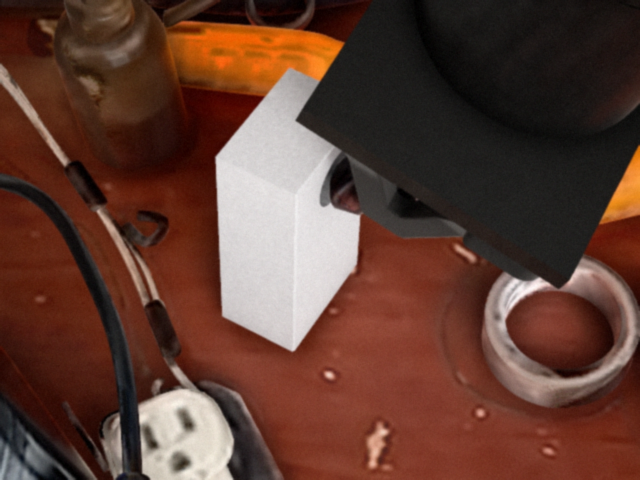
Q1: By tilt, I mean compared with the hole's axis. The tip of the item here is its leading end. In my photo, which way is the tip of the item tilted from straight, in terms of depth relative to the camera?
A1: Away from the camera

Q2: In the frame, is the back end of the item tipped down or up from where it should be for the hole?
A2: up

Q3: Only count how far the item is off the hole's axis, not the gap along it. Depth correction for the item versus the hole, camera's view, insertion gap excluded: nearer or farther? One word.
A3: farther
